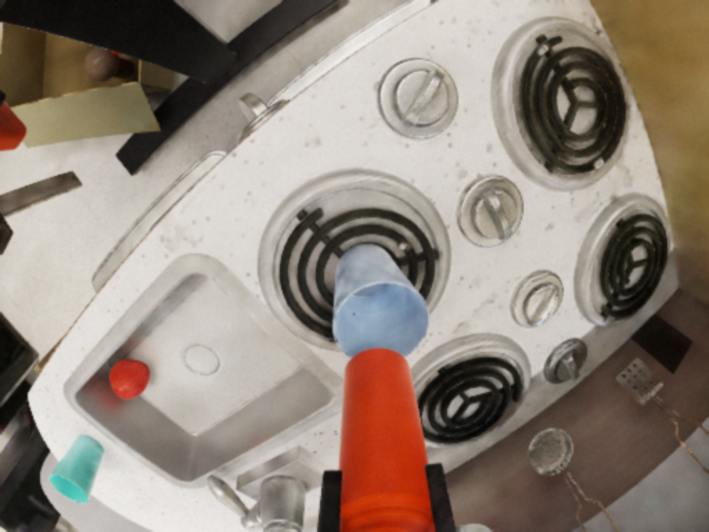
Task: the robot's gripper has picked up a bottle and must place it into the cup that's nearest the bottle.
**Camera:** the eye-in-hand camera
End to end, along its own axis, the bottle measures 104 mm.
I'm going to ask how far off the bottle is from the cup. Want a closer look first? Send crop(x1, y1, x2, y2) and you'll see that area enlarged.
crop(200, 172, 560, 532)
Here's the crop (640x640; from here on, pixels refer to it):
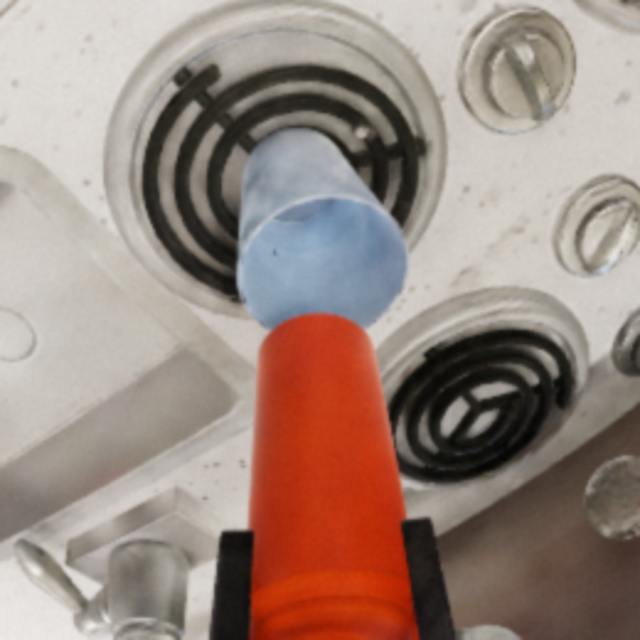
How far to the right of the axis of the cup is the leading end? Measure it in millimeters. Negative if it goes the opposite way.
-9.0
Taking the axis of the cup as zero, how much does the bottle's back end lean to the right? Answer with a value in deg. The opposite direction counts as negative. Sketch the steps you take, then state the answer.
Leading end at (316, 357)
50 mm back along its center line: (325, 496)
If it were straight, that would be at (353, 493)
The difference has a component of 27.0 px to the left
At about 4.52 px/mm, that's 27.0 / 4.52 = 6.0 mm
Its back end leans asin(6.0 / 50) = 7° that way, so its leading end points to the right
Answer: -7
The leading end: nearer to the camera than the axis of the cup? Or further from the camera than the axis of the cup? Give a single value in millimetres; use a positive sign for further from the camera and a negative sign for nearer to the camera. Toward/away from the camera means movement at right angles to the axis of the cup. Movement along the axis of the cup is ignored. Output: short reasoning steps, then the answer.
Leading end at (316, 357), cup at (324, 274)
Gap along the axis ≈ 7.7 mm
Pushed straight in, it lands at (311, 341)
Its miss has a component of 60.8 px further from the camera
Scale that way ≈ 2.84 px/mm
Offset = 60.8 / 2.84 = 21.4 mm
Answer: 21.4
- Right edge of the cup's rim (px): (404, 248)
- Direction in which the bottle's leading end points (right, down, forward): [0.01, -0.38, 0.93]
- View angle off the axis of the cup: 33°
